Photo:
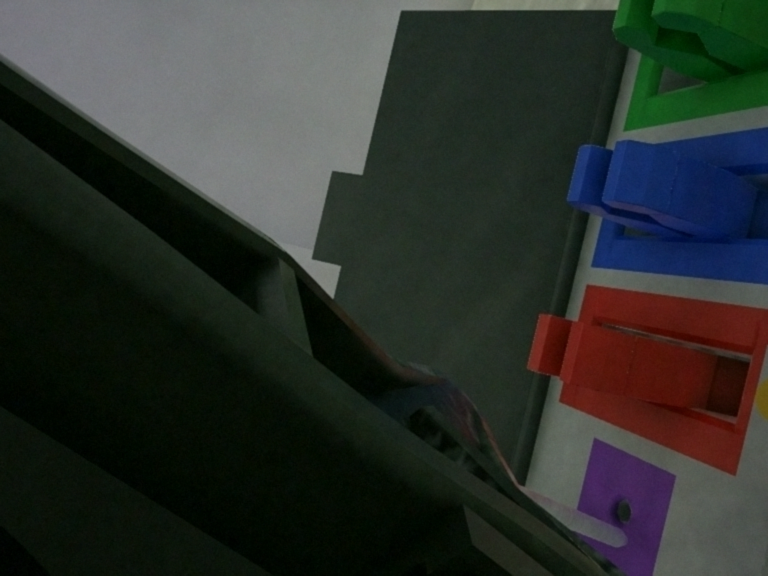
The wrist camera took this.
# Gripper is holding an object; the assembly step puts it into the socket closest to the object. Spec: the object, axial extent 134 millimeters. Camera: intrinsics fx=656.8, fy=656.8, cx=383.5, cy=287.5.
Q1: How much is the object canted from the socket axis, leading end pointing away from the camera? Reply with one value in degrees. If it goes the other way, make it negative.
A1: 19.9
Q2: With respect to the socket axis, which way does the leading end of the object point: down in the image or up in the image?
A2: down
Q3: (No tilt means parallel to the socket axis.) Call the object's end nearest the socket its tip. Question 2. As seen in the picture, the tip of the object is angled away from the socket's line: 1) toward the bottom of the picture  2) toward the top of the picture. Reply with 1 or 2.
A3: 1
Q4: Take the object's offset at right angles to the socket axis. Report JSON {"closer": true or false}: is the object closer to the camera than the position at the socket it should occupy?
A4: {"closer": true}
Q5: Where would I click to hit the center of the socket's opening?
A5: (618, 511)
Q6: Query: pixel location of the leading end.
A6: (623, 540)
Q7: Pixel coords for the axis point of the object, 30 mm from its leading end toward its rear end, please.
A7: (566, 516)
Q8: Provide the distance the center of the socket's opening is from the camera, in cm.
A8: 21.5 cm
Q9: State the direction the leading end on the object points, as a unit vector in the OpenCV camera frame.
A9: [0.69, 0.42, 0.59]
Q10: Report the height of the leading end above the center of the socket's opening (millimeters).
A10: 5.5 mm
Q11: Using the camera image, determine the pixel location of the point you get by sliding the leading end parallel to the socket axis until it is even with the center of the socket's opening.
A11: (638, 541)
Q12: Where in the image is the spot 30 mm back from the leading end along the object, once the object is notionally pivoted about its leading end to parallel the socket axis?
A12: (534, 532)
